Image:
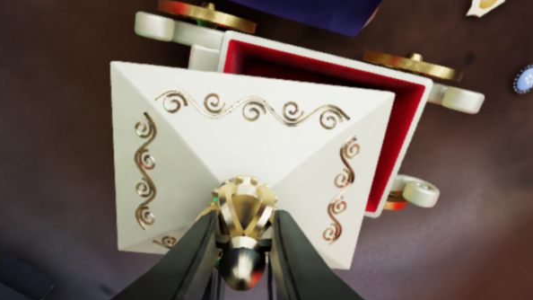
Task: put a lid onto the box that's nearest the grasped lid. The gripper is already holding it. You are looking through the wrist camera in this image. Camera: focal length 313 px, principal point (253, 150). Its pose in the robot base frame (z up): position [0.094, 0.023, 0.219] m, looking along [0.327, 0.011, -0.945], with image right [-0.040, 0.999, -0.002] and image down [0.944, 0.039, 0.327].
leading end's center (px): (244, 175)
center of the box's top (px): (309, 133)
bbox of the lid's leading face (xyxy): [114, 60, 391, 264]
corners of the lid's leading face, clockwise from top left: (114, 60), (391, 91), (347, 264), (121, 245)
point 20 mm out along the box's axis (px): (317, 148)
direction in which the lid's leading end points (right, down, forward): [-0.01, -0.34, 0.94]
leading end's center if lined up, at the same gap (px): (317, 148)
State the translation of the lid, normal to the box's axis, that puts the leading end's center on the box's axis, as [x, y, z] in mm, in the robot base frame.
[-12.2, 27.4, 0.0]
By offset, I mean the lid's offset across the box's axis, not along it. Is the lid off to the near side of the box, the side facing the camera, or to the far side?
far
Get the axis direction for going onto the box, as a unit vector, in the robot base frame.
[0.00, 0.00, -1.00]
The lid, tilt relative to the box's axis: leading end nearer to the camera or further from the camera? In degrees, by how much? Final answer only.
nearer, 1°
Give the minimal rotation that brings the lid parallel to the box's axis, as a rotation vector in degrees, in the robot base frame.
[1, -1, 0]
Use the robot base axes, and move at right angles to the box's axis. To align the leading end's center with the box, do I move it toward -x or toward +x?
-x
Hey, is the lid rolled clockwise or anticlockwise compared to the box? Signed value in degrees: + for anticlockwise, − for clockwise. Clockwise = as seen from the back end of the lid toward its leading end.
+7
